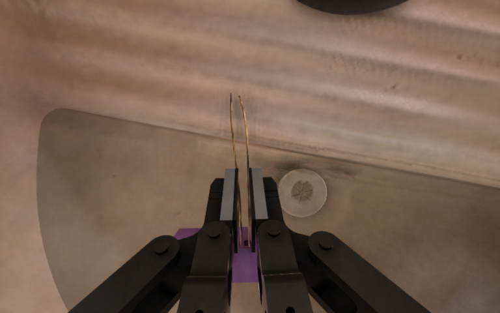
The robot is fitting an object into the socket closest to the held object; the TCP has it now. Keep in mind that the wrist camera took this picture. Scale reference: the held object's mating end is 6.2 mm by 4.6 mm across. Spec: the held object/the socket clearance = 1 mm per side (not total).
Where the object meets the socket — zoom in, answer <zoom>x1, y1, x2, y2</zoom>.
<zoom>190, 170, 290, 270</zoom>
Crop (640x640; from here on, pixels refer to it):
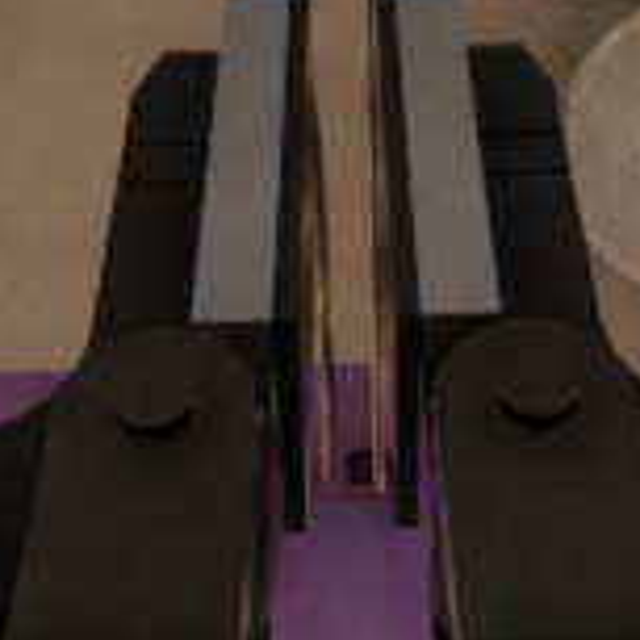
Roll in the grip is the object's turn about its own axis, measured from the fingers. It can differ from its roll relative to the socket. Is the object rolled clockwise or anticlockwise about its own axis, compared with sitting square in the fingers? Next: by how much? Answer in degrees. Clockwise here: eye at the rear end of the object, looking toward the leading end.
Unclear from this view: somewhere between 24° clockwise and 4° anticlockwise. I'd look again from closer, or from another side.
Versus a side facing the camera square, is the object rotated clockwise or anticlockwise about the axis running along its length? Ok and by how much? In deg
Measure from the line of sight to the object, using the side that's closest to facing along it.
Unclear from this view: somewhere between 18° clockwise and 11° anticlockwise. I'd look again from closer, or from another side.
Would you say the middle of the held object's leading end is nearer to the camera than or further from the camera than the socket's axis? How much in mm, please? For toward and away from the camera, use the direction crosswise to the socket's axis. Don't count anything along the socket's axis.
nearer, 4.5 mm
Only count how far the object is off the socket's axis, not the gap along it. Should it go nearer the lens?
No
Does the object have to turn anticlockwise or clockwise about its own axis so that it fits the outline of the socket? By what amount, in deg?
Hard to tell from this view: probably between 5° clockwise and 24° anticlockwise. I'd look again from closer, or from another side.
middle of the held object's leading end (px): (354, 482)
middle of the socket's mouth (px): (386, 466)
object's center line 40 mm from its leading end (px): (330, 40)
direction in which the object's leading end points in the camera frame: [0.05, 0.99, 0.13]
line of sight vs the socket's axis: 63°
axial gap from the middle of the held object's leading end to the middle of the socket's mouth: 0.9 mm
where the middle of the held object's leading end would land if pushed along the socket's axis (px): (354, 492)
